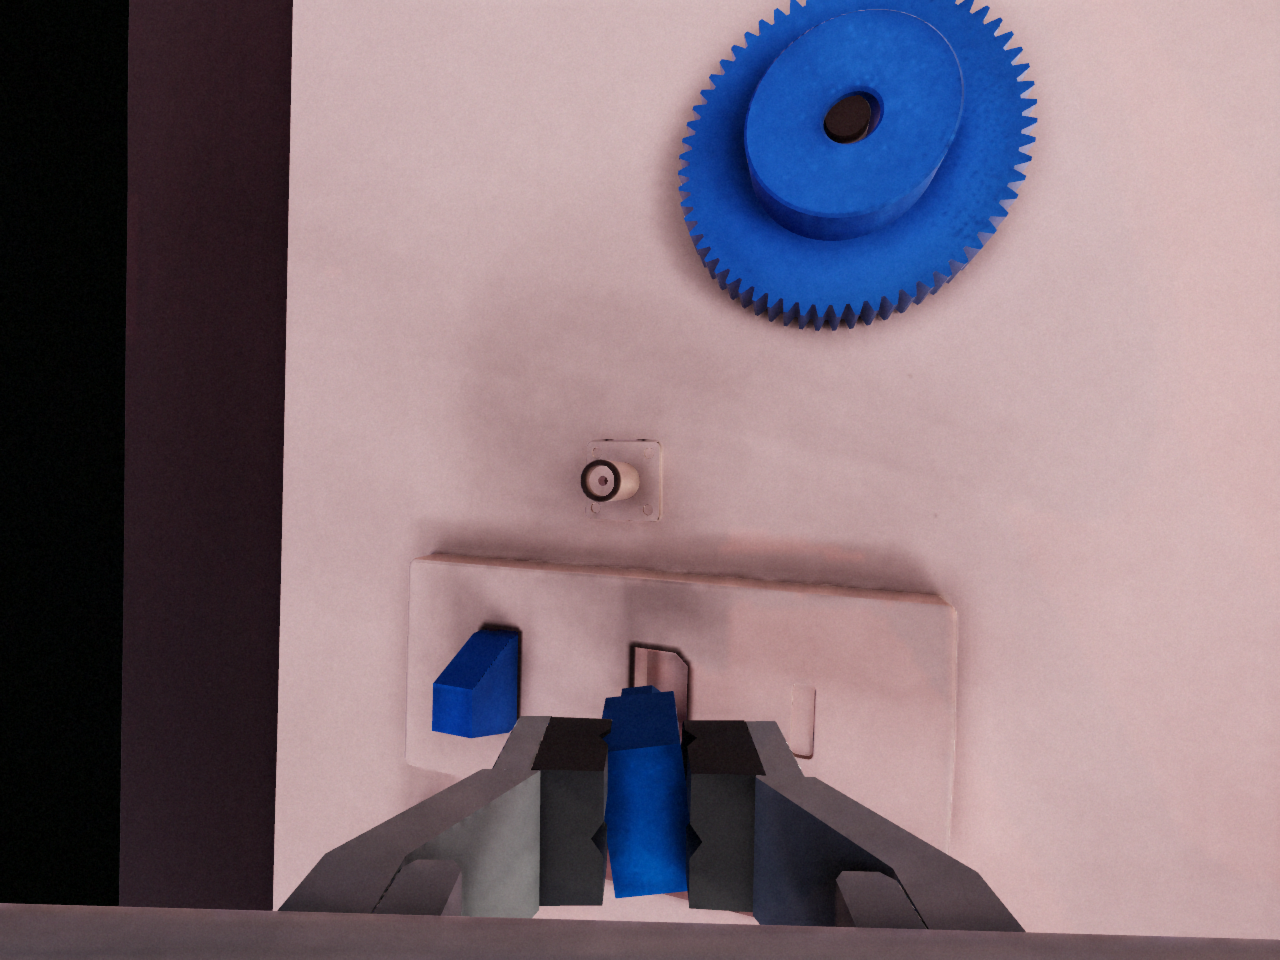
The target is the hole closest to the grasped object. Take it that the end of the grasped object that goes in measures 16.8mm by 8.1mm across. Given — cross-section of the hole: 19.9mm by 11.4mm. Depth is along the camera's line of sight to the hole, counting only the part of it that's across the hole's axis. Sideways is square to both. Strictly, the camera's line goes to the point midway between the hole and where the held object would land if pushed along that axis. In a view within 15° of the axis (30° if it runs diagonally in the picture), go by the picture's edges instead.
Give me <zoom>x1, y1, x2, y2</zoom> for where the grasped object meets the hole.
<zoom>480, 600, 790, 910</zoom>
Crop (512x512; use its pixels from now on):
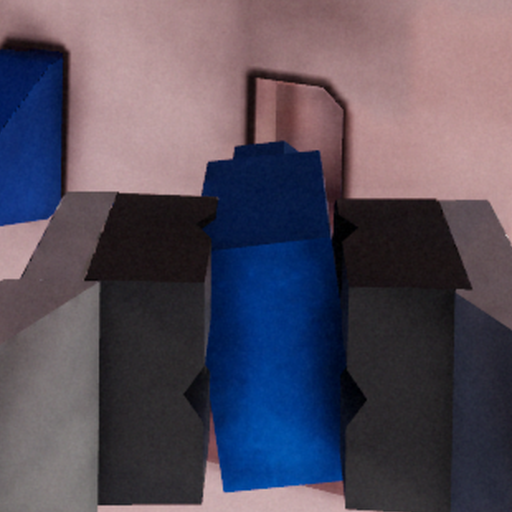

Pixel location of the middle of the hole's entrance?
x=296, y=163

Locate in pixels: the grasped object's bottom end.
x=277, y=213

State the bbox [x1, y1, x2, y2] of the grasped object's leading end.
[234, 140, 318, 287]

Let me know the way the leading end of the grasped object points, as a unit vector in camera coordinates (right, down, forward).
[0.02, -0.03, 1.00]

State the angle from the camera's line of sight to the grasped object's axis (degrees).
28°

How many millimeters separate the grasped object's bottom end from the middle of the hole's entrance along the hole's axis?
9.5 mm

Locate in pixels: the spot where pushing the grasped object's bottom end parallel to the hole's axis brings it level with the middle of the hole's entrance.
x=297, y=177

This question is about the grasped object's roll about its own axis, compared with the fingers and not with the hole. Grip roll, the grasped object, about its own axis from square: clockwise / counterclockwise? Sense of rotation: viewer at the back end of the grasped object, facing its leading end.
Counterclockwise

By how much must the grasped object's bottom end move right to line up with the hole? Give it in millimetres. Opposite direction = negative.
-1.0

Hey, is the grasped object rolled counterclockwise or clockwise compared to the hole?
Counterclockwise

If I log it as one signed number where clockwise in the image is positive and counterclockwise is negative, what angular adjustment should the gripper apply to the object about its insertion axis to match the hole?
9°

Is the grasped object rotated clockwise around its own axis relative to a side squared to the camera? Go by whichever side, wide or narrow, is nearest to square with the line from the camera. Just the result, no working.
No

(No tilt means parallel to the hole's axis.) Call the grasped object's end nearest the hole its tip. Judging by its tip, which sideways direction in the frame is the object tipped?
Left

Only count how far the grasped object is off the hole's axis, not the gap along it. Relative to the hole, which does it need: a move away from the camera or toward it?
toward

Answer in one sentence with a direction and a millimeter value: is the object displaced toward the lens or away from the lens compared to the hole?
It is displaced 1.5 mm away from the lens.
